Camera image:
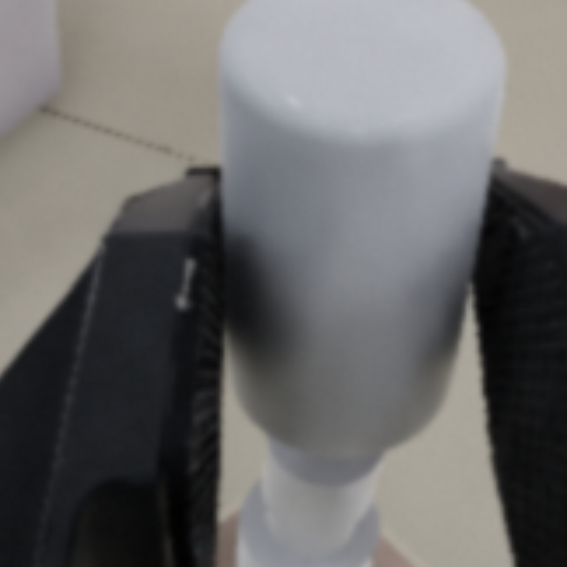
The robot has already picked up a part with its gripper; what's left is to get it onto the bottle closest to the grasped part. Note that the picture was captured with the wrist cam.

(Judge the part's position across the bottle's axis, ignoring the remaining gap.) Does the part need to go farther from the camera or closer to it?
Farther from the camera, by 2.1 mm.

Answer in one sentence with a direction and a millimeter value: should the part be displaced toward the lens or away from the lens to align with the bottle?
It should be displaced 2.1 mm away from the lens.

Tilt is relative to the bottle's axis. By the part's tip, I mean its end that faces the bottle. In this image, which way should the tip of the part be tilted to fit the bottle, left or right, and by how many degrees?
Left, 4 degrees

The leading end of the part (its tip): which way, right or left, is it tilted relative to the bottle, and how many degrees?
Right, 4°
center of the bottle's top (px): (327, 432)
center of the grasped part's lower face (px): (340, 366)
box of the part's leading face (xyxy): [227, 283, 452, 459]
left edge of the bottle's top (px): (268, 421)
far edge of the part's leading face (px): (355, 284)
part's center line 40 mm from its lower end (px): (362, 57)
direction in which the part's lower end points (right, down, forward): [-0.02, 0.80, 0.59]
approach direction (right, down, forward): [-0.08, 0.79, 0.61]
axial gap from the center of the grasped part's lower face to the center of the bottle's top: 16.4 mm
